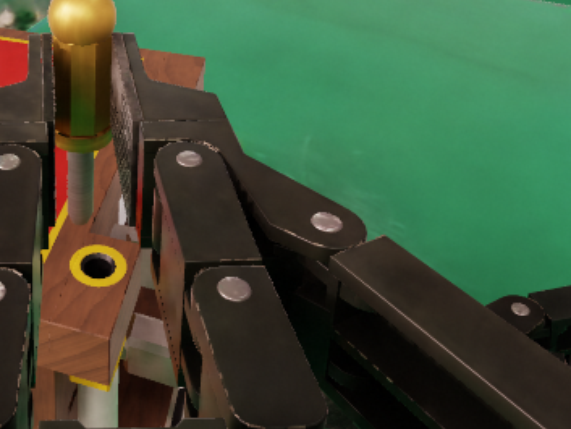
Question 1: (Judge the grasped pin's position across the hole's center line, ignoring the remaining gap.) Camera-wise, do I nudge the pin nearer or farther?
nearer
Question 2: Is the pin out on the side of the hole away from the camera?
Yes
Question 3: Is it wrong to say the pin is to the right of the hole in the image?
Yes
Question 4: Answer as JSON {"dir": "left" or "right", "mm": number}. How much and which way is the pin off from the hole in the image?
{"dir": "left", "mm": 4}
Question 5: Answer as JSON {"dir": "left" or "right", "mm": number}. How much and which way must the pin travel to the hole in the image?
{"dir": "right", "mm": 4}
